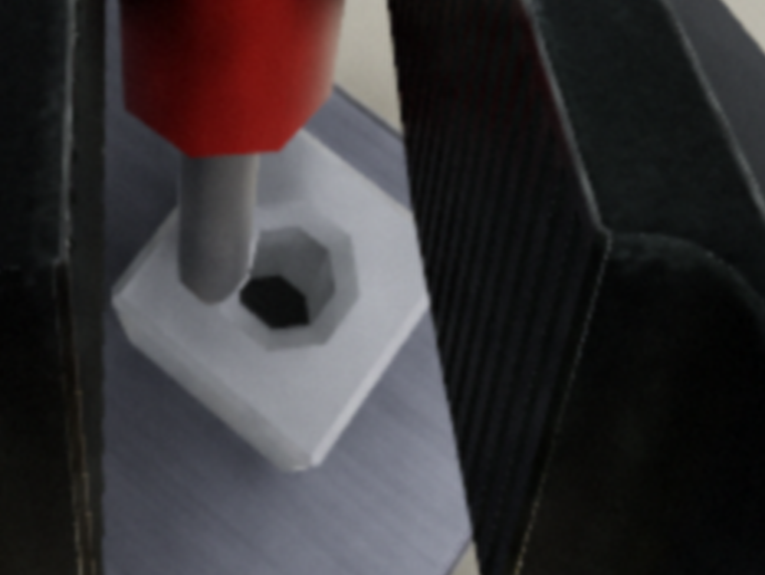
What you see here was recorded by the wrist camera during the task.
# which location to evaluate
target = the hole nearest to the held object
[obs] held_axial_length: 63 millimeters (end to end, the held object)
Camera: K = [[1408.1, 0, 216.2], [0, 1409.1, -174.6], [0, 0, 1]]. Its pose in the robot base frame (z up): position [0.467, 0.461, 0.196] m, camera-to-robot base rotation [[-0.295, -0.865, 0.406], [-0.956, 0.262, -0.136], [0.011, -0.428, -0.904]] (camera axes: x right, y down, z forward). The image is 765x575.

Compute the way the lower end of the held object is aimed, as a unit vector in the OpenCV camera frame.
[-0.03, 0.72, 0.69]
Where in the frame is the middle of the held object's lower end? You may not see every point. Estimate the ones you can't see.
[210, 293]
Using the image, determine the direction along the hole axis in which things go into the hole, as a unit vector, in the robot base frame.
[0.00, 0.00, -1.00]
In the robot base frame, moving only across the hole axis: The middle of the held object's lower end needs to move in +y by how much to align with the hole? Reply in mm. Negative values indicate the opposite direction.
-7.3
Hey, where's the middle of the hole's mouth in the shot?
[286, 273]
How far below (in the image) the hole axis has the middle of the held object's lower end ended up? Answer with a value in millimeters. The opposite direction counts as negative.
2.1
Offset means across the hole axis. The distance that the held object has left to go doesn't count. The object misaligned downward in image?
Yes
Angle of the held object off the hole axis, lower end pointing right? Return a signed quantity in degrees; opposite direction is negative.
-1
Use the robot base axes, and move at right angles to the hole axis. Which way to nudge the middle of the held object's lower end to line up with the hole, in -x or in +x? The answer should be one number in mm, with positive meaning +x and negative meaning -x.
-0.1
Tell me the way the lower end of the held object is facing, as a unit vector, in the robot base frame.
[-0.33, 0.12, -0.94]
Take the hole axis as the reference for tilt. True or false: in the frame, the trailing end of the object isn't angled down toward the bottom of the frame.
True
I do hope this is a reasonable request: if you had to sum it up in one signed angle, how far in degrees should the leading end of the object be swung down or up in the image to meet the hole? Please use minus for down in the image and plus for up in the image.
+21°
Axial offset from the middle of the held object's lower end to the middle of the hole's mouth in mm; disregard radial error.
Unclear when looking along the axis: about 0 to 12 mm. A side view would settle it.
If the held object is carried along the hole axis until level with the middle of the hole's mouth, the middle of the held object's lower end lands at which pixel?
[210, 297]
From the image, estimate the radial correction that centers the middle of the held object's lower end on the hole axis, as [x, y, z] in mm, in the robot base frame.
[-0.1, -7.3, 0.0]
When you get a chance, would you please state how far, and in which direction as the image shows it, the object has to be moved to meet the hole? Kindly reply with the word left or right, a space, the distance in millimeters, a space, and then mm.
right 7.0 mm
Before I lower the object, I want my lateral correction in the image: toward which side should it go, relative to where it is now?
The right.
